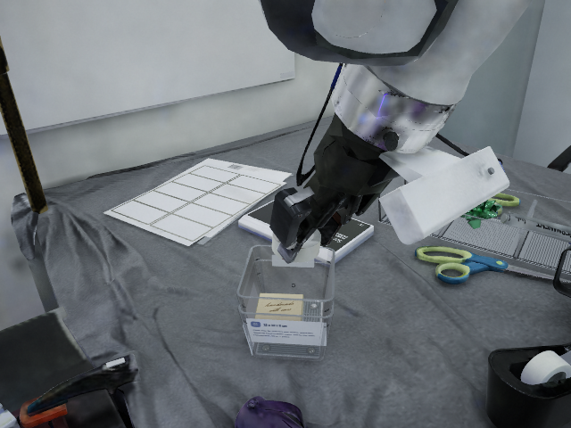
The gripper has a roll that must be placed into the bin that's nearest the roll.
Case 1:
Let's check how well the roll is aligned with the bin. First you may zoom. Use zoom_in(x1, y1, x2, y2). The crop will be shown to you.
zoom_in(200, 150, 410, 360)
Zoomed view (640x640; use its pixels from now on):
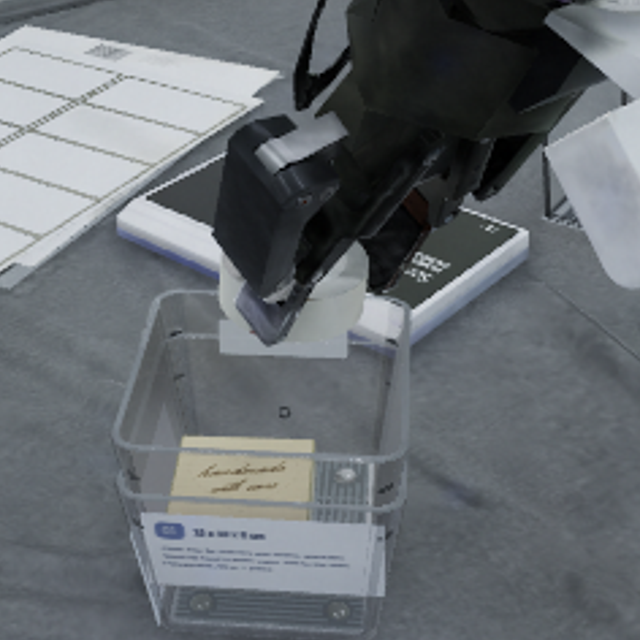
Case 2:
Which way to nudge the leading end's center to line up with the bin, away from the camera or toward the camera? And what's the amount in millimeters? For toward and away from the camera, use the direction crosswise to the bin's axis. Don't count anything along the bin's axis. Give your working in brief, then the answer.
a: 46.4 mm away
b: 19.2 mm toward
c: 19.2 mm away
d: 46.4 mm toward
Leading end at x=291, y=299, bin at x=270, y=366
Gap along the axis ≈ 16.1 mm
Pushed straight in, it lands at x=292, y=336
Its miss has a component of 30.0 px away from the camera
Scale that way ≈ 1.56 px/mm
Offset = 30.0 / 1.56 = 19.2 mm
Answer: b
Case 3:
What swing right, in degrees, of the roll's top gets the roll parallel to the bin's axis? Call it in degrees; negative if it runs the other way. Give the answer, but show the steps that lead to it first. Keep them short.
Leading end at x=291, y=299
10 mm back along its center line: x=293, y=277
If it were straight, that would be at x=290, y=276
The difference has a component of 2.5 px right
At about 2.75 px/mm, that's 2.5 / 2.75 = 0.9 mm
Its top leans asin(0.9 / 10) = 5° that way, so its leading end points left
Answer: -5
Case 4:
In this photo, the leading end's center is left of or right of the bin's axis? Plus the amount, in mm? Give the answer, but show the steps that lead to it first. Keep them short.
Leading end at x=291, y=299, bin at x=270, y=366
Gap along the axis ≈ 16.1 mm
Pushed straight in, it lands at x=292, y=336
Its miss has a component of 22.4 px right
Scale that way ≈ 2.73 px/mm
Offset = 22.4 / 2.73 = 8.2 mm
Answer: right, 8.2 mm
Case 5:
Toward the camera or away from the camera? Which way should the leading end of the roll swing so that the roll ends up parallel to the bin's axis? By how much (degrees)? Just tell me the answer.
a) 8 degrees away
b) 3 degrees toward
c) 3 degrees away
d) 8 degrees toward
b
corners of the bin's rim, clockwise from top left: x=162, y=291, x=405, y=300, x=400, y=457, x=114, y=443
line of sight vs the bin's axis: 55 degrees
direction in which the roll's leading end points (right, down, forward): [-0.06, 0.85, 0.52]
